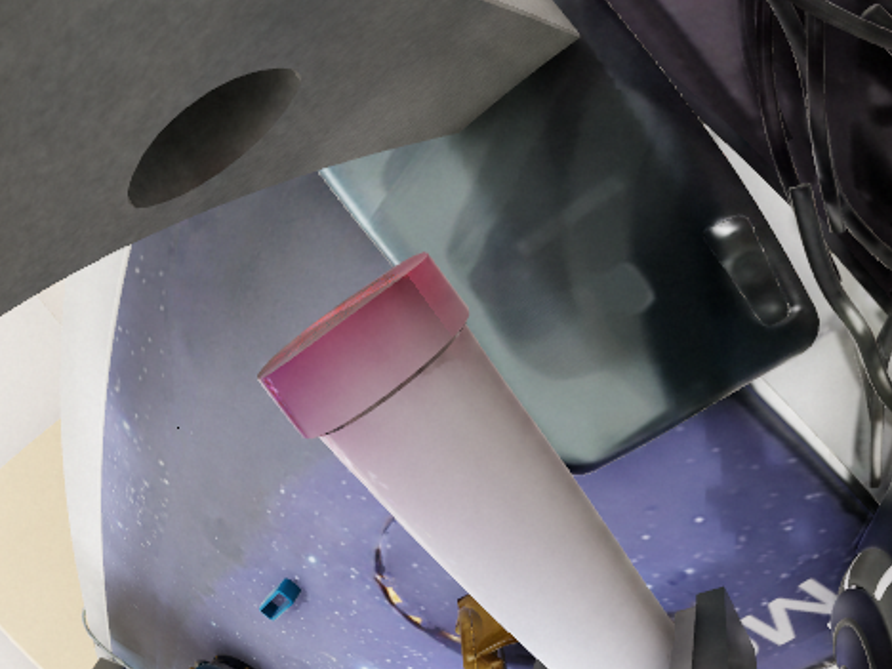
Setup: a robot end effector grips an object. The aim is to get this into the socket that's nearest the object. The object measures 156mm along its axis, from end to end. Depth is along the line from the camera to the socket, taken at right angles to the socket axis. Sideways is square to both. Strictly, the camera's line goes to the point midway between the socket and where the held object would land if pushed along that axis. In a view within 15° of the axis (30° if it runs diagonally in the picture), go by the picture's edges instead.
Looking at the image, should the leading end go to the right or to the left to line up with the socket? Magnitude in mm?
0.3 mm right
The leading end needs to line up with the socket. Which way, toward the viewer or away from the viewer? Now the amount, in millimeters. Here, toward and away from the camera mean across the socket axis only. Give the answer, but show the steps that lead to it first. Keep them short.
Leading end at (338,306), socket at (214,136)
Gap along the axis ≈ 20.0 mm
Pushed straight in, it lands at (204,128)
Its miss has a component of 13.3 px toward the viewer
Scale that way ≈ 4.91 px/mm
Offset = 13.3 / 4.91 = 2.7 mm
Answer: 2.7 mm away
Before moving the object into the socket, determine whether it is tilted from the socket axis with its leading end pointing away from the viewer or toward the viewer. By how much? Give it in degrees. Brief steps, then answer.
If it were straight, the object would be seen about 85° from end-on
It's seen about 92° from end-on
Its rear end leans 92 - 85 = 7° away from the viewer, so its leading end points toward the viewer
Answer: 7° toward
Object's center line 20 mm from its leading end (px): (475,490)
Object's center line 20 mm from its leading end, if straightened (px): (494,487)
